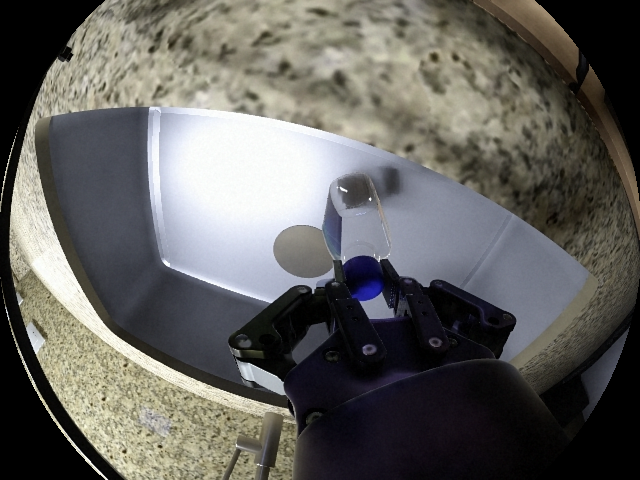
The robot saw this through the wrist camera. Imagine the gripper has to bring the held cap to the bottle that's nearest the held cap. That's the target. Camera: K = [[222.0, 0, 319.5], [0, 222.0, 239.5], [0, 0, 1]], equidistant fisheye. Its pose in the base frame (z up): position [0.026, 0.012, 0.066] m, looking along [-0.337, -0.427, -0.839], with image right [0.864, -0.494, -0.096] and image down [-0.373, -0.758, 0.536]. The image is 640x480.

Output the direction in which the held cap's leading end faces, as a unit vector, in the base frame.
[-0.06, 0.10, -0.99]

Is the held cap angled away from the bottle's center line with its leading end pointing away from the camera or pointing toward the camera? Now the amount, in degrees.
toward, 4°

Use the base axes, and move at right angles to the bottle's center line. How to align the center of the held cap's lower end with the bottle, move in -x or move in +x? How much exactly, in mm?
-x, 0.7 mm

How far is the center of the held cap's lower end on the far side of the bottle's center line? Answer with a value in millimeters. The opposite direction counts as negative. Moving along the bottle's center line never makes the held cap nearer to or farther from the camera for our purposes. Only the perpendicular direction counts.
-1.7

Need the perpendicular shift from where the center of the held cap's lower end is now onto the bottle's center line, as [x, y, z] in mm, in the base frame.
[-0.7, -1.5, 0.0]

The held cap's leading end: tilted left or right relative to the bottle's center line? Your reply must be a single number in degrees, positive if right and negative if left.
-5

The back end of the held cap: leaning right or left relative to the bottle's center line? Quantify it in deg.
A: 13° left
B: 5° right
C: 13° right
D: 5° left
B

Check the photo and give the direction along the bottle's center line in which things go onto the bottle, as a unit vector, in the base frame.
[0.00, 0.00, -1.00]
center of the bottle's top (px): (359, 260)
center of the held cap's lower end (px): (360, 270)
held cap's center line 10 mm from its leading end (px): (362, 280)
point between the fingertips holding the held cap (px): (359, 271)
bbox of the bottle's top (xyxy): [341, 245, 378, 274]
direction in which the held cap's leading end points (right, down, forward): [0.00, -0.59, 0.81]
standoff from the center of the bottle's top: 14.6 mm
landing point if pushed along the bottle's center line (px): (359, 258)
